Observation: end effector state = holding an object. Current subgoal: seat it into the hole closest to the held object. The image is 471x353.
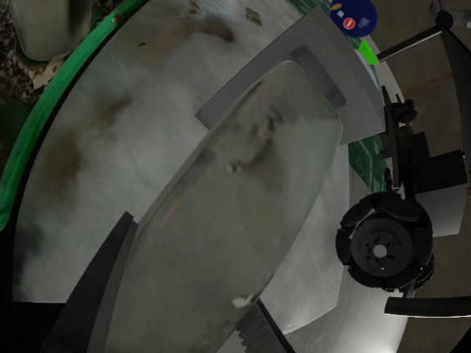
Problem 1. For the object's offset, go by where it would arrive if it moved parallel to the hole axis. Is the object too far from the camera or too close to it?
Too close to the camera, by 8.8 mm.
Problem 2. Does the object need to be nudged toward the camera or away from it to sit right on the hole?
Away from it
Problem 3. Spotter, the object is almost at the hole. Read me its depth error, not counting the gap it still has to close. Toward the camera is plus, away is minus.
+8.8 mm
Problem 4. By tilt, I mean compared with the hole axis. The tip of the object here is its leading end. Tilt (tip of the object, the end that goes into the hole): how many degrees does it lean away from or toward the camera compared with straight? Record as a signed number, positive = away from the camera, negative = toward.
-8.6°
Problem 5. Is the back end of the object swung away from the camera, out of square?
Yes
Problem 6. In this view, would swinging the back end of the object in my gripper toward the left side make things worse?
Yes
